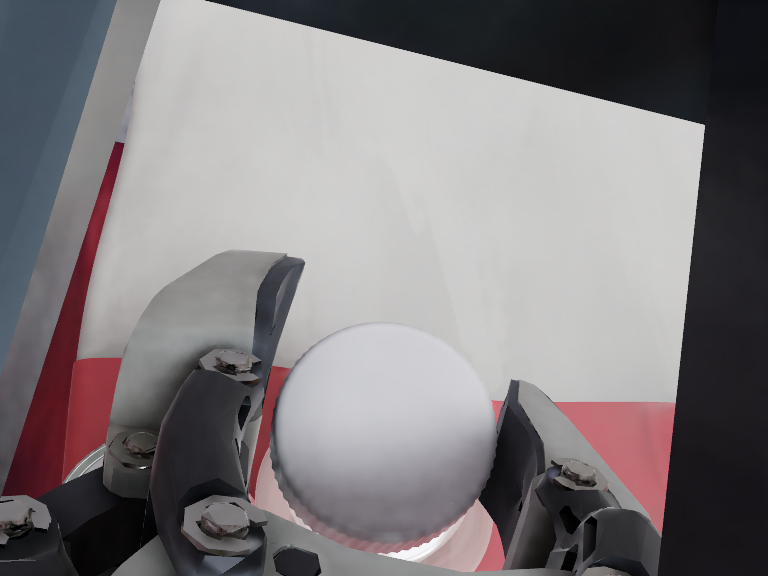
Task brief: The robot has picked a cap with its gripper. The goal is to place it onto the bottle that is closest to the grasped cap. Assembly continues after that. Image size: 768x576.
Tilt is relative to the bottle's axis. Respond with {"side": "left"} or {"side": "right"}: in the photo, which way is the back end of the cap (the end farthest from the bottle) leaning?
{"side": "right"}

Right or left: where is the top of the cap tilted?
right

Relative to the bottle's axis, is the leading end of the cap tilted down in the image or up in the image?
Down

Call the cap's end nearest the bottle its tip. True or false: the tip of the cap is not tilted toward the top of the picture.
True
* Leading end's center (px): [378, 442]
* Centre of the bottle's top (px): [379, 465]
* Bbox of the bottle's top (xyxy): [285, 375, 472, 563]
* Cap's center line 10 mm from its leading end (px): [385, 429]
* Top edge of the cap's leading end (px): [378, 339]
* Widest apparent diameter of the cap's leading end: 218 px
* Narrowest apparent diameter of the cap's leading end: 211 px
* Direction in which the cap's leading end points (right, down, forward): [-0.13, 0.39, 0.91]
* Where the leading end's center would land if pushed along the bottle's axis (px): [375, 465]
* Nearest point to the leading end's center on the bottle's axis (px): [382, 442]
